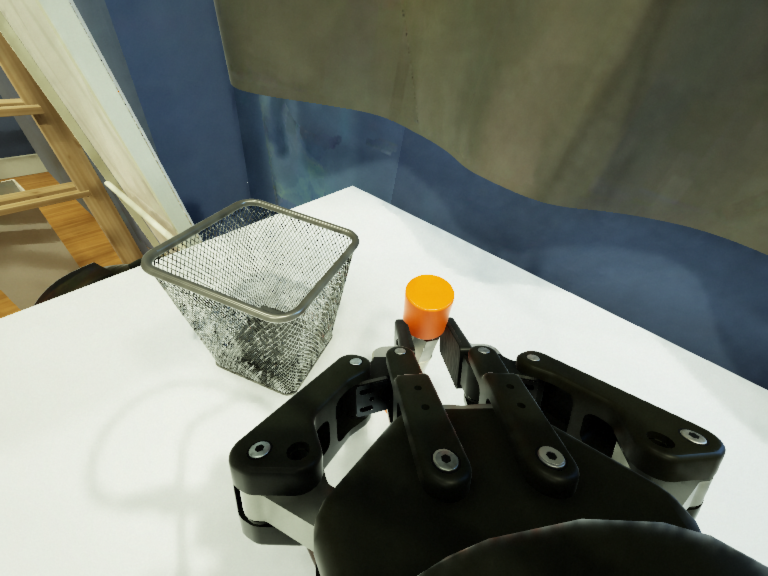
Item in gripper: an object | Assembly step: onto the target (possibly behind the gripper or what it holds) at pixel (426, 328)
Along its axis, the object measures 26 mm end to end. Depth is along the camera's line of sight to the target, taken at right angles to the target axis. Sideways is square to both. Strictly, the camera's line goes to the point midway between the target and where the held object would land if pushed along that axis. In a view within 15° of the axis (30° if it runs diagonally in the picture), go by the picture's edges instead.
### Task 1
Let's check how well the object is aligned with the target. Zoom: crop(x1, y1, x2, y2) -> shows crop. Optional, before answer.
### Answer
crop(370, 260, 470, 360)
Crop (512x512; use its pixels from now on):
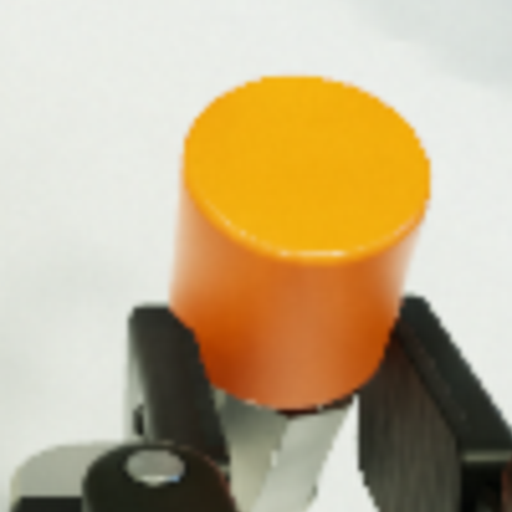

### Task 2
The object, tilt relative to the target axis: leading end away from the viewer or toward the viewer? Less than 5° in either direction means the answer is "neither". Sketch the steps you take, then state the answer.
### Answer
If it were straight, the object would be seen about 44° from end-on
It's seen about 36° from end-on
Its back end leans 44 - 36 = 8° toward the viewer, so its leading end points away from the viewer
Final answer: away

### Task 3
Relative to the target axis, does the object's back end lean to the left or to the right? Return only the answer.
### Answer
left

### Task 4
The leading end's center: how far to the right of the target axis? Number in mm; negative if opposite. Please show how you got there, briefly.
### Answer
Leading end at x=278, y=317, target at x=288, y=348
Gap along the axis ≈ 4.9 mm
Pushed straight on, it lands at x=267, y=345
Its miss has a component of 21.0 px to the left
Scale that way ≈ 9.06 px/mm
Offset = 21.0 / 9.06 = 2.3 mm
Final answer: -2.3
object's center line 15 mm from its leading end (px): x=293, y=232
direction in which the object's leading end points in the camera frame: [0.00, 0.66, 0.75]
